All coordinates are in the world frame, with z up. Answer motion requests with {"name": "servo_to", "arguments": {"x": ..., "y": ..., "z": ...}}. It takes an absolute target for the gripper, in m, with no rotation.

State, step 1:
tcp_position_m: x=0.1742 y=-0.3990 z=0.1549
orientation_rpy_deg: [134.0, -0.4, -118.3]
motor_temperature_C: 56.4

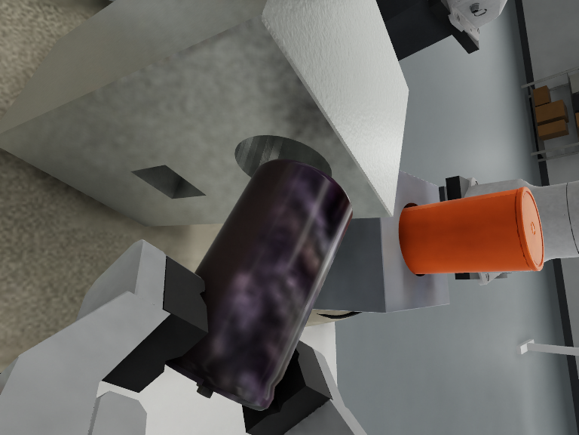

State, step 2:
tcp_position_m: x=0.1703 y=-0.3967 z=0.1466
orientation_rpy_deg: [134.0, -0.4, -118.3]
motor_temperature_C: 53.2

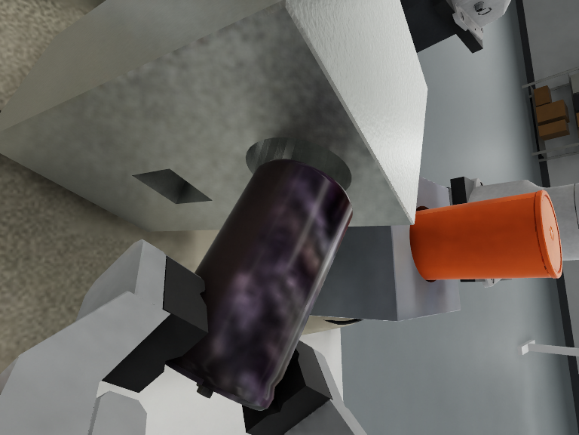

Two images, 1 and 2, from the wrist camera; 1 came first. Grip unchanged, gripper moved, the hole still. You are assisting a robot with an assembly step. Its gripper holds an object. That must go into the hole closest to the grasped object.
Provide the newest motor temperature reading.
53.2 C
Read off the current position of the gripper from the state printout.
x=0.1703 y=-0.3967 z=0.1466
